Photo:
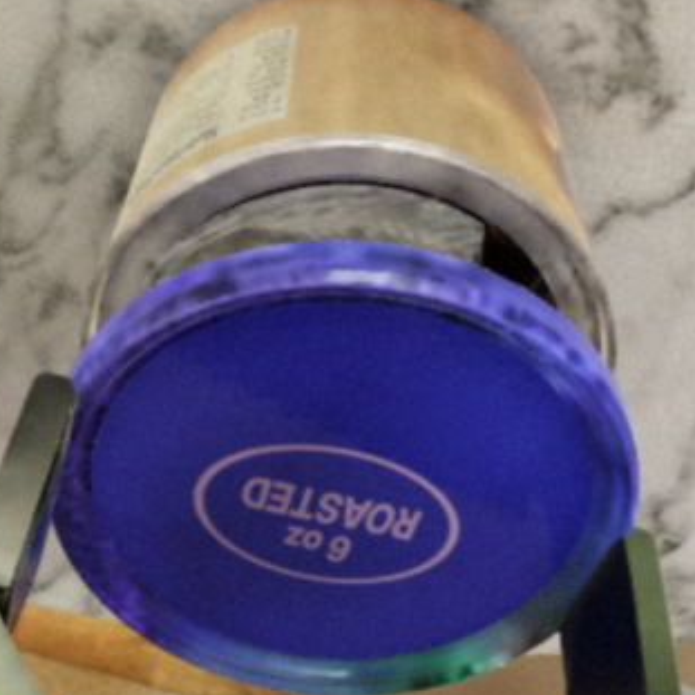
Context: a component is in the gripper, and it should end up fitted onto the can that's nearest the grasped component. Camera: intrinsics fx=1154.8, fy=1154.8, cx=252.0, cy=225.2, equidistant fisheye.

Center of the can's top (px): (347, 379)
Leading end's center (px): (340, 488)
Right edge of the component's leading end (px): (629, 495)
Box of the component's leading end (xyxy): [52, 238, 634, 666]
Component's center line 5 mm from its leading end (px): (339, 512)
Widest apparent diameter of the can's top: 535 px
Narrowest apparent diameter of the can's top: 409 px
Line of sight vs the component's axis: 44°
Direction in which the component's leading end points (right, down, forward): [0.10, -0.51, 0.85]
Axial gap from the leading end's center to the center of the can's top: 19.6 mm
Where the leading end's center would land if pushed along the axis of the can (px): (344, 399)
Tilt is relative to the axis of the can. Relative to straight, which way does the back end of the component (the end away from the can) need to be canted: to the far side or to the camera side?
Far side
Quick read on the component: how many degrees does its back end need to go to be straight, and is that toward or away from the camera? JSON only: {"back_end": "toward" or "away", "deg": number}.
{"back_end": "away", "deg": 3}
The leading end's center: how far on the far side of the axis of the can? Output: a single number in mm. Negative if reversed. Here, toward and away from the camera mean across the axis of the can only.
4.3
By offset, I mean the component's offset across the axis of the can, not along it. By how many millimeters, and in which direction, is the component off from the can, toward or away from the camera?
4.3 mm away from the camera
